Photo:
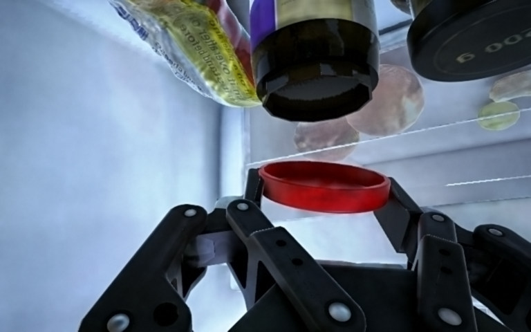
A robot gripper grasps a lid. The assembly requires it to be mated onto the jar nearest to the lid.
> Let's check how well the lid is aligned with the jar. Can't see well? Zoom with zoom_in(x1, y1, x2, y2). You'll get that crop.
zoom_in(230, 50, 420, 240)
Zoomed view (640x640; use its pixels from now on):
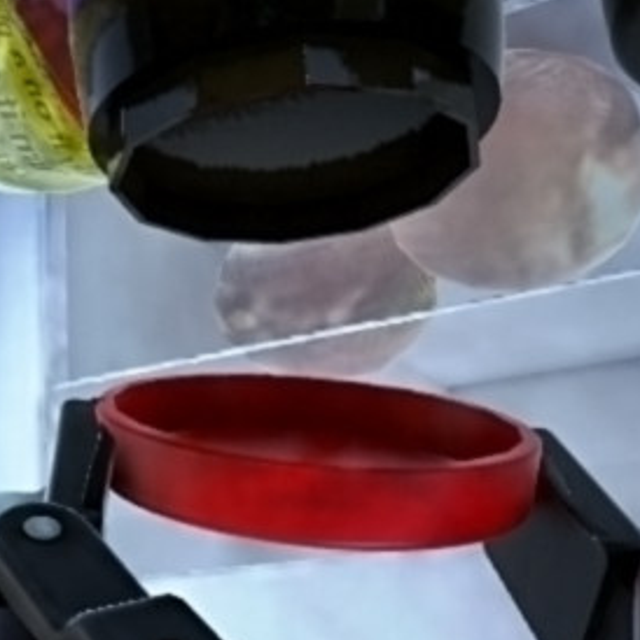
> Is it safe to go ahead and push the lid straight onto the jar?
Not yet. Swing the lid's back end 9.0 degrees to the right and 23.6 degrees toward the viewer, pivoting on its leading end. Then push it straight on.
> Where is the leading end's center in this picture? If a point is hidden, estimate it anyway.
(311, 411)
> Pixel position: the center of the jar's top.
(291, 177)
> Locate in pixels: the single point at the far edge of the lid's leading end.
(321, 376)
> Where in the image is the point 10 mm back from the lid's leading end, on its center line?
(305, 476)
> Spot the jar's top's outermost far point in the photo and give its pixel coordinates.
(296, 243)
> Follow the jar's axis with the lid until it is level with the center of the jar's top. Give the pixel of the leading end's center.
(294, 176)
